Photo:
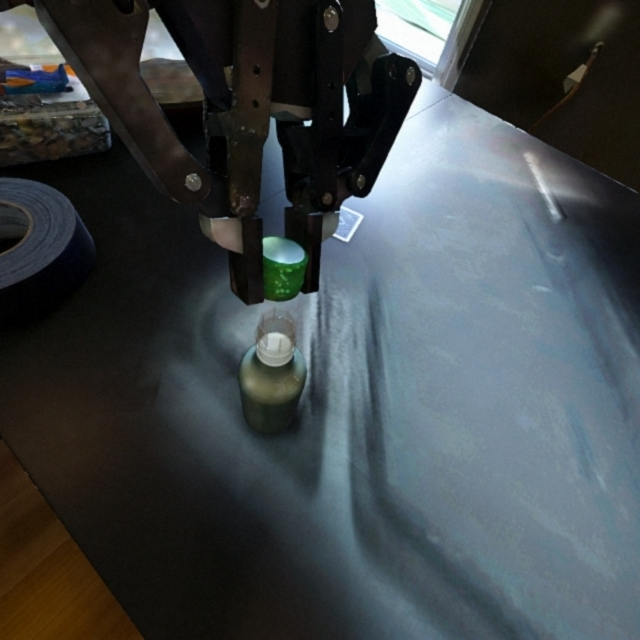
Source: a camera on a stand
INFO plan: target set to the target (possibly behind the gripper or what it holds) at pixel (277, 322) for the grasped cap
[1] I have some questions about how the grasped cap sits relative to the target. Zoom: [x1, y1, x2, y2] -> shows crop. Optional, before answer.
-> [210, 220, 360, 370]
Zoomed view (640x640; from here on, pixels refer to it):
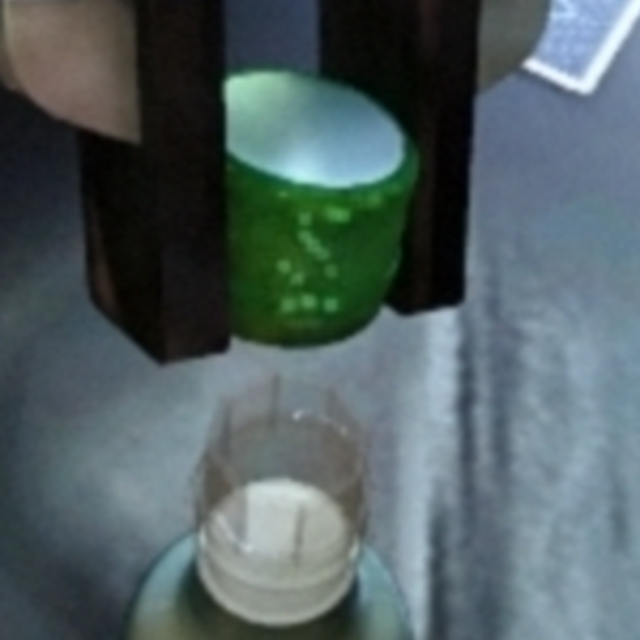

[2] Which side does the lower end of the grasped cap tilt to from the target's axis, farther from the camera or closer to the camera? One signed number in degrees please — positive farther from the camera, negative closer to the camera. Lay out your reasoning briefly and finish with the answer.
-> Lower end at (274, 275)
10 mm back along its center line: (289, 204)
If it were straight, that would be at (278, 219)
The difference has a component of 18.3 px farther from the camera
At about 7.21 px/mm, that's 18.3 / 7.21 = 2.5 mm
Its upper end leans asin(2.5 / 10) = 14° that way, so its lower end points closer to the camera
Answer: -14

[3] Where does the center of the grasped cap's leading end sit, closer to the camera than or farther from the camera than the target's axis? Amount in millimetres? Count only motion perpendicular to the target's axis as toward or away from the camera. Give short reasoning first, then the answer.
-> Lower end at (274, 275), target at (289, 436)
Gap along the axis ≈ 21.8 mm
Pushed straight on, it lands at (267, 381)
Its miss has a component of 53.6 px farther from the camera
Scale that way ≈ 6.8 px/mm
Offset = 53.6 / 6.8 = 7.9 mm
Answer: farther, 7.9 mm

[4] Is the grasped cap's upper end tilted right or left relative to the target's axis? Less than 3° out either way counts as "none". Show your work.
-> Lower end at (274, 275)
10 mm back along its center line: (289, 204)
If it were straight, that would be at (278, 219)
The difference has a component of 10.2 px right
At about 9.41 px/mm, that's 10.2 / 9.41 = 1.1 mm
Its upper end leans asin(1.1 / 10) = 6° that way, so its lower end points left
Answer: right
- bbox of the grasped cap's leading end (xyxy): [160, 208, 382, 350]
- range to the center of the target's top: 17.3 cm
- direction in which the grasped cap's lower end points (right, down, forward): [-0.26, 0.71, 0.66]
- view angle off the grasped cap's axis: 52°
